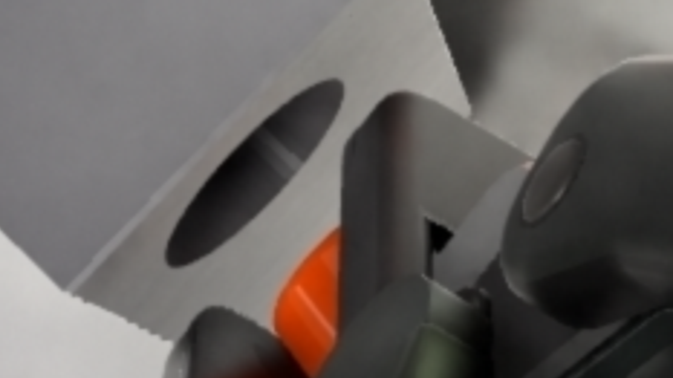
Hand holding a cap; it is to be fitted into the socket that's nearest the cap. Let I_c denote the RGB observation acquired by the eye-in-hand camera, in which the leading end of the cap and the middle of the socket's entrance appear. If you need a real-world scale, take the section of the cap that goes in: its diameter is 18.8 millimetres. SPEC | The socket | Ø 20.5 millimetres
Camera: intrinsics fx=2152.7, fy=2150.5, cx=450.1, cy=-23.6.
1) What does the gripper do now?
Swing the cap's tail end 5° up in the image and 8° away from the camera, pivoting on its leading end. Move the cap 3.0 mm away from the camera. Then slide it straight in.
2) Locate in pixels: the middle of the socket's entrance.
(256, 173)
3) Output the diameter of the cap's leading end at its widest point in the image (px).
211 px
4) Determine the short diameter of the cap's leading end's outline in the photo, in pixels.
69 px
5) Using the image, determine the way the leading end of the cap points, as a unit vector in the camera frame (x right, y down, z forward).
[-0.65, -0.65, 0.39]
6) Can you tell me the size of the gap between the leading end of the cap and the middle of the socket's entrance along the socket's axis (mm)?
11.3 mm
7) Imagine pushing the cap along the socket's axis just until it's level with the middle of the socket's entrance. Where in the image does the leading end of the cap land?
(251, 165)
